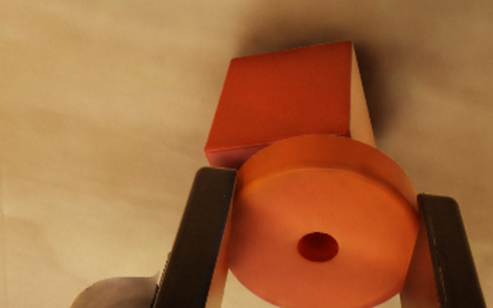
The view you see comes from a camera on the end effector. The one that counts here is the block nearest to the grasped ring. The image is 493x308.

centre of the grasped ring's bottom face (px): (321, 211)
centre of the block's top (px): (294, 204)
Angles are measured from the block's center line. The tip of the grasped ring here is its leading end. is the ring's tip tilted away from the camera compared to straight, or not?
yes
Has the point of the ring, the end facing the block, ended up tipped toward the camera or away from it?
Away from it
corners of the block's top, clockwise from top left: (200, 151), (349, 130), (380, 253), (249, 265)
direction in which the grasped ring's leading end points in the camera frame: [0.09, -0.52, 0.85]
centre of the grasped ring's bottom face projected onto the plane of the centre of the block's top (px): (322, 204)
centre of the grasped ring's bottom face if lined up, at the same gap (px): (293, 211)
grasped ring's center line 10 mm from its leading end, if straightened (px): (319, 251)
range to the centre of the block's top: 12.9 cm
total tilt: 5°
